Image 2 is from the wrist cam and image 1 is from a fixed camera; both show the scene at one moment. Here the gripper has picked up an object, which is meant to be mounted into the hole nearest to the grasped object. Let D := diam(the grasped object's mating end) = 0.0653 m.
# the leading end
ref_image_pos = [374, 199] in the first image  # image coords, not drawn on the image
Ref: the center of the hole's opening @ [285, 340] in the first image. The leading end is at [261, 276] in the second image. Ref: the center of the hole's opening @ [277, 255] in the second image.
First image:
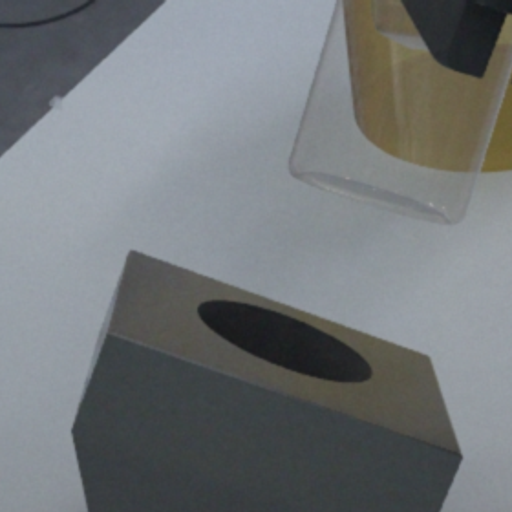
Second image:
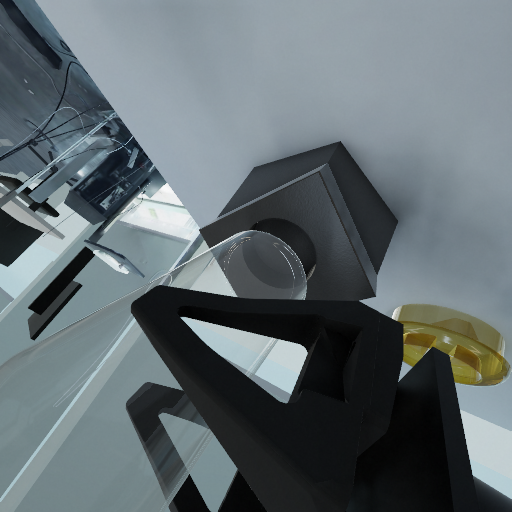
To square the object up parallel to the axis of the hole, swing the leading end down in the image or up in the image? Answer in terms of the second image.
up
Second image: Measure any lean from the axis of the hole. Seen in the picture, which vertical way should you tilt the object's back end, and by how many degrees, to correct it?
Down, 3°
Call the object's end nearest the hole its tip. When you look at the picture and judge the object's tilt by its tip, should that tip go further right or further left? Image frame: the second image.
The tip should go further left.
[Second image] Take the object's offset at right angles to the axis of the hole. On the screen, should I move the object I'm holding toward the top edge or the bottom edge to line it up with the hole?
bottom
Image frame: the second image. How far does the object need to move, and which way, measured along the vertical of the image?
12.5 mm toward the bottom
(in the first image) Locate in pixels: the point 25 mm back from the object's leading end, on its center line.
[394, 131]
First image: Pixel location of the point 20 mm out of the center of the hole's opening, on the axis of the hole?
[305, 289]
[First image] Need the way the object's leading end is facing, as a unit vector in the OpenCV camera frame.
[-0.29, 0.95, 0.15]
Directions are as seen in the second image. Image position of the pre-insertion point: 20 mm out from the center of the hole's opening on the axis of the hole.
[270, 265]
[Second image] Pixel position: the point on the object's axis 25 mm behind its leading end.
[242, 293]
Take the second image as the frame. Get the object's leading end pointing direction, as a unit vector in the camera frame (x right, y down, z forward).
[0.47, -0.35, 0.81]
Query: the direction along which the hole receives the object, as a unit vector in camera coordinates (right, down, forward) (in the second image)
[0.37, -0.42, 0.83]
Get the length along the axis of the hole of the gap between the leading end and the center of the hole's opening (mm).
57.5
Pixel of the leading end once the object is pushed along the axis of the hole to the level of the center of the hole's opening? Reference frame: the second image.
[285, 243]
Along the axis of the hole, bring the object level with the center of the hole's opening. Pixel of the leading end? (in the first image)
[316, 345]
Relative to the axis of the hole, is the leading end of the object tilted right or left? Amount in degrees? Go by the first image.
5° right
